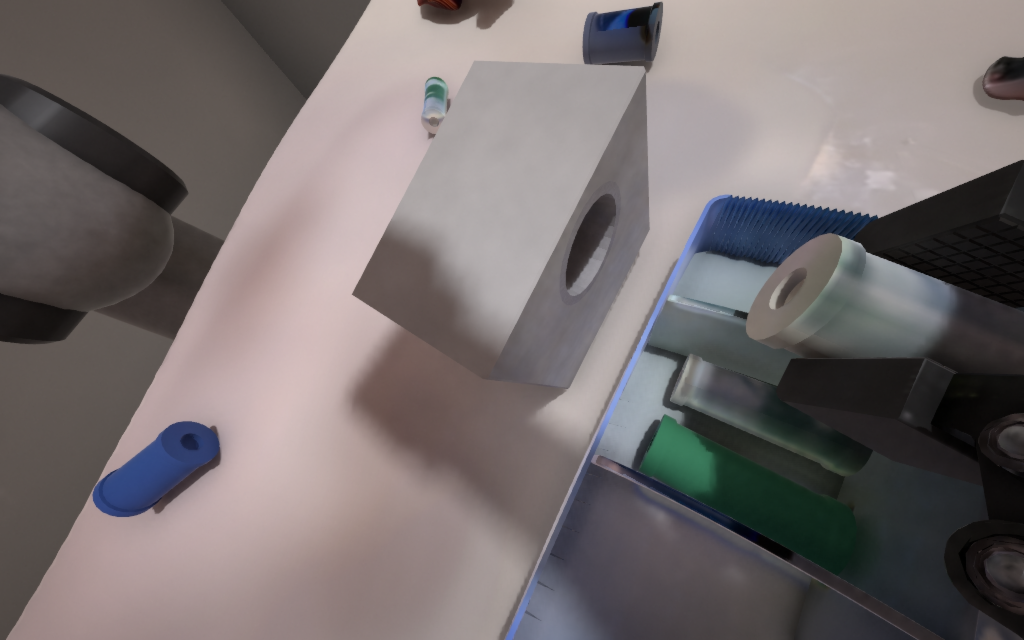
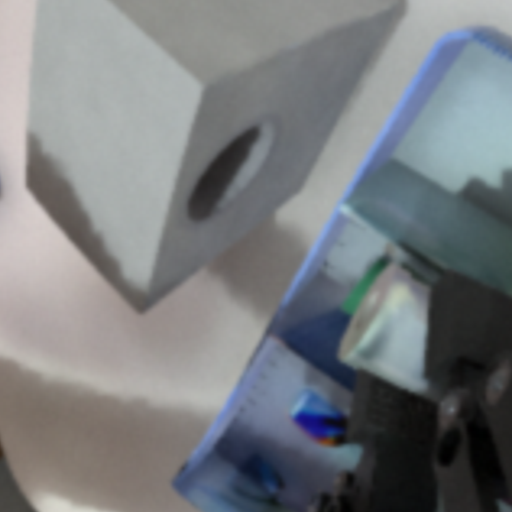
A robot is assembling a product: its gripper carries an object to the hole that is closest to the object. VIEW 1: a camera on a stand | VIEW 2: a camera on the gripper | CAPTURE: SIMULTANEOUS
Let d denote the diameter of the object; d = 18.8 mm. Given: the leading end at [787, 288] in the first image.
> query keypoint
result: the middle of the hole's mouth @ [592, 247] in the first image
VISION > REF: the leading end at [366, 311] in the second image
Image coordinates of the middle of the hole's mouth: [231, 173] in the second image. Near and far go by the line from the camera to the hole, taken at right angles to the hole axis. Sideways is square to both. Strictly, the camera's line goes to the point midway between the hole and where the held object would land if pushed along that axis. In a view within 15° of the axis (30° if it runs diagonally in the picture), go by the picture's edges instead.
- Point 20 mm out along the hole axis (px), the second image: [312, 242]
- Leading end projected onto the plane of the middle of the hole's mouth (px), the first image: [590, 230]
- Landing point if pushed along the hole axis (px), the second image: [212, 181]

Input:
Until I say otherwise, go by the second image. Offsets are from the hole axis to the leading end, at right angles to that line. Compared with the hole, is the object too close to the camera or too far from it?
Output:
Too close

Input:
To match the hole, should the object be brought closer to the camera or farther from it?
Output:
Farther
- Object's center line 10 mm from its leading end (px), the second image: [416, 338]
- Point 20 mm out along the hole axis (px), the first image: [682, 277]
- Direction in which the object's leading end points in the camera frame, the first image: [-0.85, -0.47, 0.23]
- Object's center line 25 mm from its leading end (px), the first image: [968, 365]

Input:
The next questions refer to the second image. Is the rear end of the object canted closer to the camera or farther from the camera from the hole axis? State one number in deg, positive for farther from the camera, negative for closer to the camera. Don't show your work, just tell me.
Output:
+11

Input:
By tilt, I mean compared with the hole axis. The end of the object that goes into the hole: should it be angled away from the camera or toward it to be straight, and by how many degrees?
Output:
Away from the camera, 11°

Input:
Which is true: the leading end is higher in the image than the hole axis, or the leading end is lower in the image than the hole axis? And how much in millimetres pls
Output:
Lower, 3 mm

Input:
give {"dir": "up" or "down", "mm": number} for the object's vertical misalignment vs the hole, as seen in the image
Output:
{"dir": "down", "mm": 3}

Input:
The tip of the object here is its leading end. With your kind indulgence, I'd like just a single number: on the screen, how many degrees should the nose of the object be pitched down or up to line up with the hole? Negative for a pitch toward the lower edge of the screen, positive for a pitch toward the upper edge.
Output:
+9°

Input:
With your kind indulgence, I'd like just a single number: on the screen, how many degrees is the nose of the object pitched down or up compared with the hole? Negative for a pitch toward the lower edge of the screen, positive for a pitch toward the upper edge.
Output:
-9°
